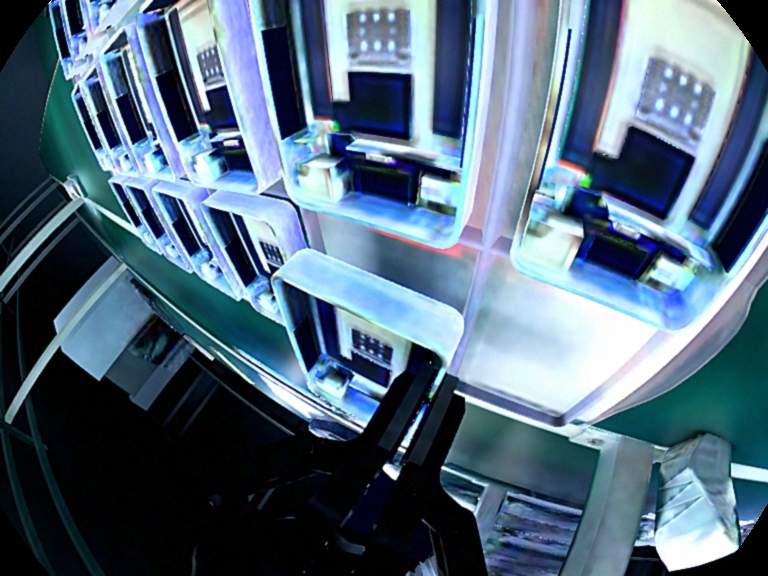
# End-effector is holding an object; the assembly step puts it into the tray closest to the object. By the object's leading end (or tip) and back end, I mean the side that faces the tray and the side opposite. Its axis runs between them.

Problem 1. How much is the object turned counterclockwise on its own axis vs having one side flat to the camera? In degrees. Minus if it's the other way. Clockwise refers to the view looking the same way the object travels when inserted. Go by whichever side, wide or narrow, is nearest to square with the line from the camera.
14.4
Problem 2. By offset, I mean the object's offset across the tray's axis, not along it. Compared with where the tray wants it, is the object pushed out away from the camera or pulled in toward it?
Pulled in
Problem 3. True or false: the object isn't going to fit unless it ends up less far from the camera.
False
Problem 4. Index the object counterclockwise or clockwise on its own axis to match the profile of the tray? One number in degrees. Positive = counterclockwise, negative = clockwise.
4.8
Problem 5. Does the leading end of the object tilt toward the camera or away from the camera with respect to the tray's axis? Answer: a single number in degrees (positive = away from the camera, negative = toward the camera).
3.6
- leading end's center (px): [373, 351]
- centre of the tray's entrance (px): [386, 311]
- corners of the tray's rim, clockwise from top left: [301, 201], [481, 250], [445, 385], [341, 340]
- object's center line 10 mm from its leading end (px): [363, 367]
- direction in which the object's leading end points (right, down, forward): [0.46, -0.64, 0.61]
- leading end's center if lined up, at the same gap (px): [362, 350]
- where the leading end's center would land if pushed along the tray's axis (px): [397, 312]
